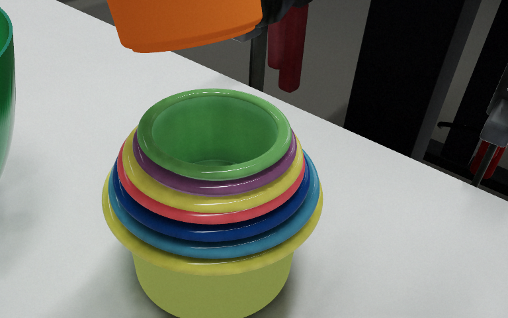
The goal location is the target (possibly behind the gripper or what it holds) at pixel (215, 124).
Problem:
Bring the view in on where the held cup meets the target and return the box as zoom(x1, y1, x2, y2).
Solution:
zoom(30, 0, 330, 300)
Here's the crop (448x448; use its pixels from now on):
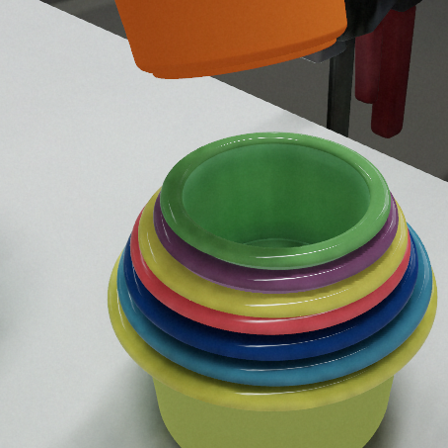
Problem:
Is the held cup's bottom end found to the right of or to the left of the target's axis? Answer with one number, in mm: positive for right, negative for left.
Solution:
-6.7
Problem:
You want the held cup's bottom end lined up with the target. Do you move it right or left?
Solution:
right
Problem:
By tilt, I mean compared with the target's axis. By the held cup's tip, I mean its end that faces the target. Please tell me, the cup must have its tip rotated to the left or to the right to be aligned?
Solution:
To the left.
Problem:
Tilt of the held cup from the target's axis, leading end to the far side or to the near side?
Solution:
near side
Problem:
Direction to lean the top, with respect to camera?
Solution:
Toward the camera.
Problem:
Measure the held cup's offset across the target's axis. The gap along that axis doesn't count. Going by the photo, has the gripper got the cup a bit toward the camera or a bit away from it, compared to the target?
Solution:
A bit toward the camera, 6.4 mm.
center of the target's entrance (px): (277,185)
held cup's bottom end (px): (245,56)
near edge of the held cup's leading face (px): (236,73)
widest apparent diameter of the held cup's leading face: 203 px
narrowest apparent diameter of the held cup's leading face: 27 px
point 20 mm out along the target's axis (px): (277,110)
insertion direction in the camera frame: [-0.06, 0.79, 0.62]
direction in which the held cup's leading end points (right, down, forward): [0.16, 0.90, 0.40]
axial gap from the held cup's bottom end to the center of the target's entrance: 35.1 mm
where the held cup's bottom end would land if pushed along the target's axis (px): (248,201)
